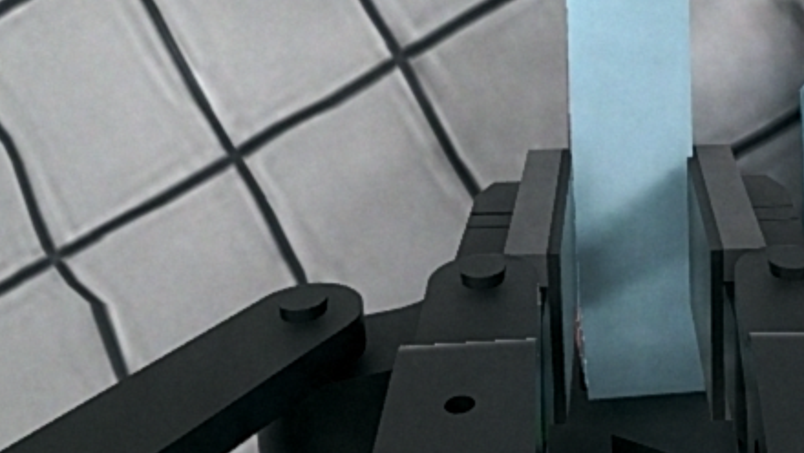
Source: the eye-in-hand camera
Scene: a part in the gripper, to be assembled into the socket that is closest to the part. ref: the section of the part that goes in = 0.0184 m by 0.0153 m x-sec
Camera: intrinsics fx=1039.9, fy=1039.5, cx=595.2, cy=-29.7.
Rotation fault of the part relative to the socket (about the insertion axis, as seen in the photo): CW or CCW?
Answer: CCW
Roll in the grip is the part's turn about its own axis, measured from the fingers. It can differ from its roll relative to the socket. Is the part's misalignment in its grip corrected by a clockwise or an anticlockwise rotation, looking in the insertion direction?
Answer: Clockwise
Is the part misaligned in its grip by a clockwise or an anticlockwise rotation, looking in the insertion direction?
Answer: Anticlockwise
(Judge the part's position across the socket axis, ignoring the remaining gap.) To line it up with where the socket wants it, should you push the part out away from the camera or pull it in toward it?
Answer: Push out
